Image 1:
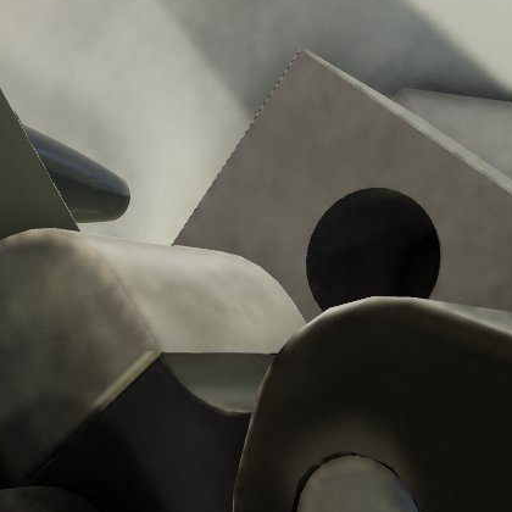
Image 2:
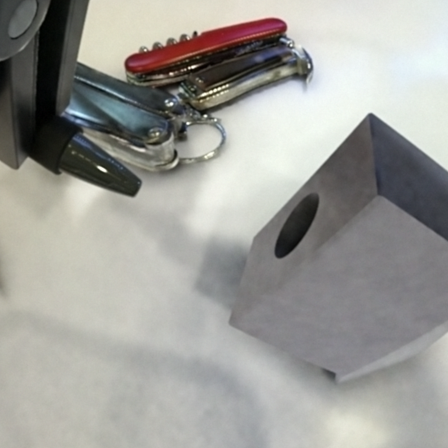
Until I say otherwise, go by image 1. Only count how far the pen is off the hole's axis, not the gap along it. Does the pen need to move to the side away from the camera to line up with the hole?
No
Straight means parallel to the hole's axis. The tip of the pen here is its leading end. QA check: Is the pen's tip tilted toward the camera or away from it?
The tip is tilted 4.2° toward the camera.
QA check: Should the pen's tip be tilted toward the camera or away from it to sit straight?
The tip should be tilted 4.2° away from the camera.
